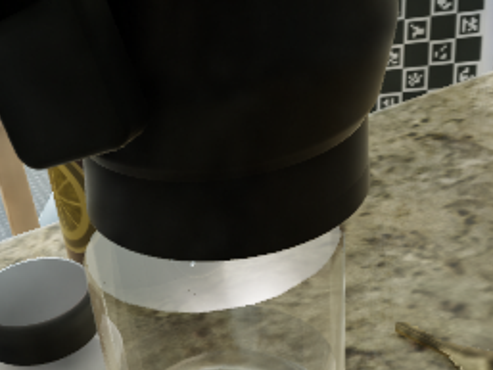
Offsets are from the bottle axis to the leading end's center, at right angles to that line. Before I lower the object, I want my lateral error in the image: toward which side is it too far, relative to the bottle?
The right.

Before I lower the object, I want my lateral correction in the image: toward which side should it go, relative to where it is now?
The left.

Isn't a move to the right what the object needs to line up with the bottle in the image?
No

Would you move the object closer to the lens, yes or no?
Yes

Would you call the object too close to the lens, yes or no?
No

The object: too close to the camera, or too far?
Too far

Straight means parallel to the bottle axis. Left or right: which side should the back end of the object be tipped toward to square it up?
Left

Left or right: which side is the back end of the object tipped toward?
Right
